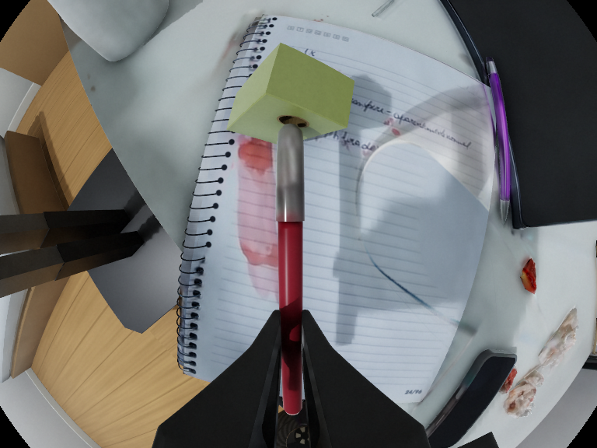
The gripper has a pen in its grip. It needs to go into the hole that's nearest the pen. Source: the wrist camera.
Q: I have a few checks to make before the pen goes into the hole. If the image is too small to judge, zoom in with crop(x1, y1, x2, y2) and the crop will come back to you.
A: crop(240, 100, 350, 210)
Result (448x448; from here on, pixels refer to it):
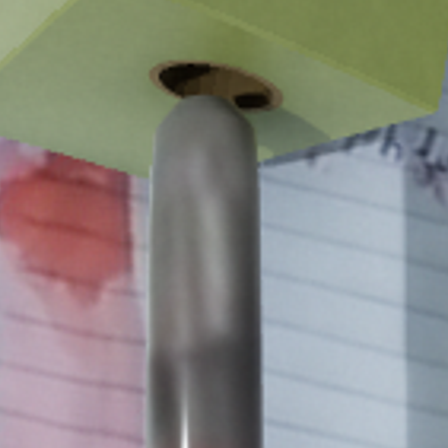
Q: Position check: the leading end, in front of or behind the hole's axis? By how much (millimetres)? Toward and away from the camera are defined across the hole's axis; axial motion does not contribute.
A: 0.2 mm in front
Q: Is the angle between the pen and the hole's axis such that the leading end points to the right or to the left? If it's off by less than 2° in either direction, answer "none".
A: Left
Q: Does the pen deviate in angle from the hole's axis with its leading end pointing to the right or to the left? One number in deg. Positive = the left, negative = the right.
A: 11
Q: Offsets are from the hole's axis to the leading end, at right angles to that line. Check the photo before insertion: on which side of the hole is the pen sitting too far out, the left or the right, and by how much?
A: The left, 0.8 mm
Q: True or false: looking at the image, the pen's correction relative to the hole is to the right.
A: True
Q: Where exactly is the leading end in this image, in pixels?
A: [205, 99]
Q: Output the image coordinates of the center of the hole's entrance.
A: [216, 87]
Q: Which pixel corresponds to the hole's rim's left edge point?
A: [158, 76]
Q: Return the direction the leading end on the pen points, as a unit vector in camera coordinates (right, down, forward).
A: [0.00, -1.00, -0.07]
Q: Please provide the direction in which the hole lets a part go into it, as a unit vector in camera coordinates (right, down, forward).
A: [0.19, -0.98, -0.06]
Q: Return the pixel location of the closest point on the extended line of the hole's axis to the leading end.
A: [212, 101]
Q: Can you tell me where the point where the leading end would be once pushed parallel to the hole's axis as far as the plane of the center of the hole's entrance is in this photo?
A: [208, 85]
